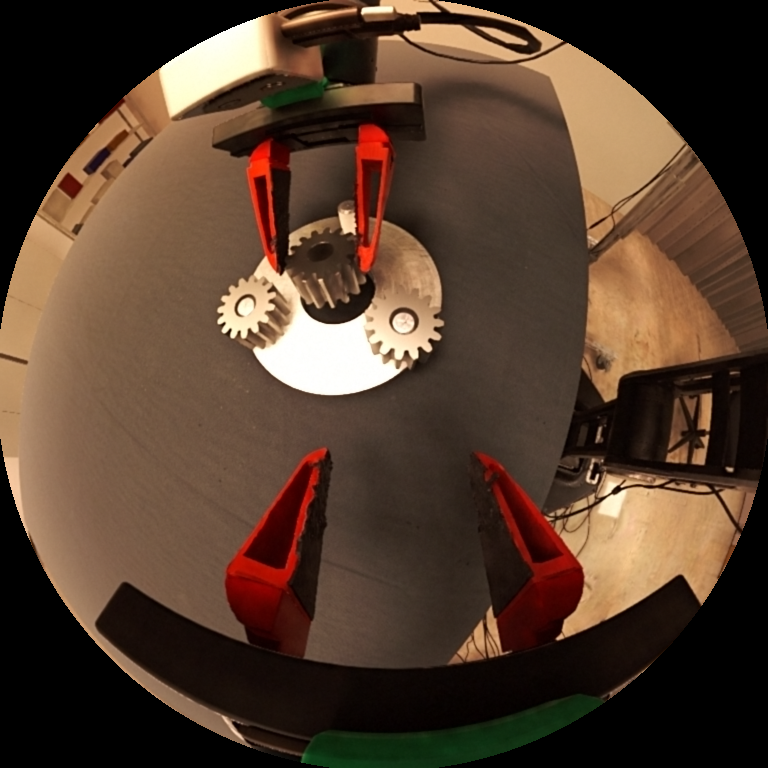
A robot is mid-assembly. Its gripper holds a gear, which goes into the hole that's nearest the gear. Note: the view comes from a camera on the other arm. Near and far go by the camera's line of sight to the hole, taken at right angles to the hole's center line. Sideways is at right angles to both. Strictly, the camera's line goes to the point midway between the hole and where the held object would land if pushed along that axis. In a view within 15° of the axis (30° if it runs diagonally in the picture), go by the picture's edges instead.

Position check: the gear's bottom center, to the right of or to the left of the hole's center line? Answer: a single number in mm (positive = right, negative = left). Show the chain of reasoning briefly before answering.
Bottom at (331, 280), hole at (336, 289)
Gap along the axis ≈ 14.2 mm
Pushed straight in, it lands at (336, 291)
Its miss has a component of 1.1 px left
Scale that way ≈ 1.52 px/mm
Offset = 1.1 / 1.52 = 0.7 mm
=> -0.7
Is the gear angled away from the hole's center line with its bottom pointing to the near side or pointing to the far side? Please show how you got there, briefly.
Bottom at (331, 280)
20 mm back along its center line: (323, 258)
If it were straight, that would be at (324, 262)
The difference has a component of 4.8 px to the far side
At about 1.39 px/mm, that's 4.8 / 1.39 = 3.5 mm
Its tail end leans asin(3.5 / 20) = 10° that way, so its bottom points to the near side
=> near side
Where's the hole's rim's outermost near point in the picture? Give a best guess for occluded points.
(349, 322)
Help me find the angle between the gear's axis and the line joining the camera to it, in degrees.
43°
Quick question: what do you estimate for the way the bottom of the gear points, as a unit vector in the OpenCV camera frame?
[0.09, 0.30, 0.95]
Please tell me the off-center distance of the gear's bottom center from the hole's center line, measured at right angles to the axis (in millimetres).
1.1 mm
